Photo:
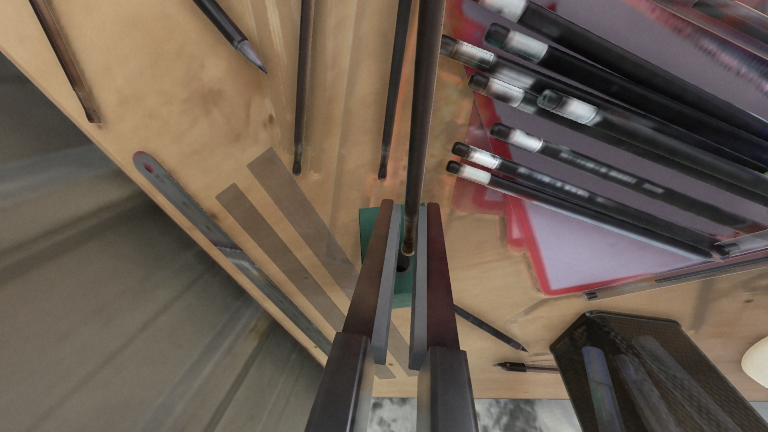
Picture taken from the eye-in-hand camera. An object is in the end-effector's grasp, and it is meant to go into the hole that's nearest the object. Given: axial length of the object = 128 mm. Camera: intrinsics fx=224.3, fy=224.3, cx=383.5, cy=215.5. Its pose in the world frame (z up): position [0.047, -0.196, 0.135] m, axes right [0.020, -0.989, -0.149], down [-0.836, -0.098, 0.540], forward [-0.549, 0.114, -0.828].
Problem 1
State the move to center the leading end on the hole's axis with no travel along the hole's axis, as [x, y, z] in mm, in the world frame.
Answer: [-0.9, 2.8, 2.0]
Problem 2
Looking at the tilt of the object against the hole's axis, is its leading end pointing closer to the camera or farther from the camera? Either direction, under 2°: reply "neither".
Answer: closer
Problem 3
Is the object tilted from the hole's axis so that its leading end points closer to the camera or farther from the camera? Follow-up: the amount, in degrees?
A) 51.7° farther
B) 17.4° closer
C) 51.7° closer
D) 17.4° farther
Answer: B
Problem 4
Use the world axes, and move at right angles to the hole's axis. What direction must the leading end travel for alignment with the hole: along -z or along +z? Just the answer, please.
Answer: +z
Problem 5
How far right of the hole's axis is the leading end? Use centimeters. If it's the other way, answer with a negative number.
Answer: 0.27
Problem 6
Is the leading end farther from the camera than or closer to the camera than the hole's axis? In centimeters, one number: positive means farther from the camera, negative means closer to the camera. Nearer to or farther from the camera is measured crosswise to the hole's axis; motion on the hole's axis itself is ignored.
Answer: 0.23
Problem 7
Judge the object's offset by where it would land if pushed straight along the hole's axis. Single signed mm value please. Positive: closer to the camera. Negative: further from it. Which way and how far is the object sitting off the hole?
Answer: -2.3
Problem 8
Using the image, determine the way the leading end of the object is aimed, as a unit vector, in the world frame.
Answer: [-0.99, -0.01, -0.13]
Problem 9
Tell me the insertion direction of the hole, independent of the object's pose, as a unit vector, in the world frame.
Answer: [-0.91, 0.03, -0.42]
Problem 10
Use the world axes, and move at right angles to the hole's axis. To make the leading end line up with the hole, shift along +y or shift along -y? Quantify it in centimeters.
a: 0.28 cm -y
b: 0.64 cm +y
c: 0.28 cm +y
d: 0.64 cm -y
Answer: c
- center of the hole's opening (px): [400, 262]
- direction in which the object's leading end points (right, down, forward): [0.01, 0.76, 0.65]
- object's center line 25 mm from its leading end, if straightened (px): [413, 222]
